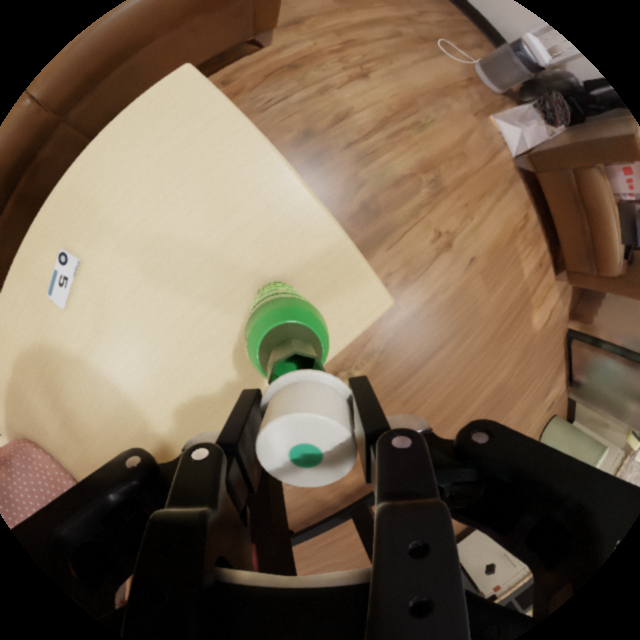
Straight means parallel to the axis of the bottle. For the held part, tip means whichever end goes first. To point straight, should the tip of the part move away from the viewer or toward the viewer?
toward
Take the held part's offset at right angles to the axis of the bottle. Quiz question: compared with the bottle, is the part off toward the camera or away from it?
Toward it
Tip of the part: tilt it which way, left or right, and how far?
11.9° to the left
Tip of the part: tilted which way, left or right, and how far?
11.9° to the right
